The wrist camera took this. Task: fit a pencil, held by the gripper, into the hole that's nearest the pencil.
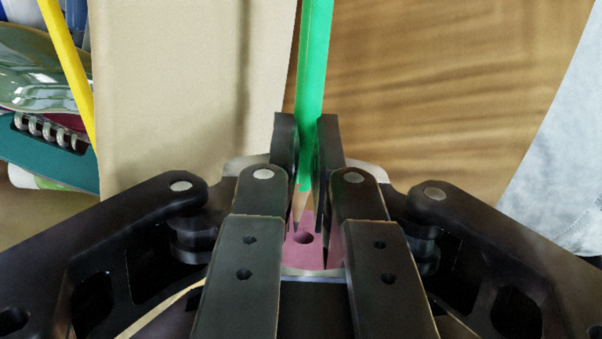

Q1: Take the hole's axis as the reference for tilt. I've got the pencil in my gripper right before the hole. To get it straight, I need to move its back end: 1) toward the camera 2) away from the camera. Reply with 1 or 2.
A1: 2

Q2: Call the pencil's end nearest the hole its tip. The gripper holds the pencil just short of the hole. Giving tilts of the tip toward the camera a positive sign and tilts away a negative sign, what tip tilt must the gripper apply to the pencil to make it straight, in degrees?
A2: +5.8°

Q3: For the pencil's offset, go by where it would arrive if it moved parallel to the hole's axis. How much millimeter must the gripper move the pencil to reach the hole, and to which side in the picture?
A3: 3.1 mm to the right

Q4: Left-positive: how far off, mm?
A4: 3.1 mm
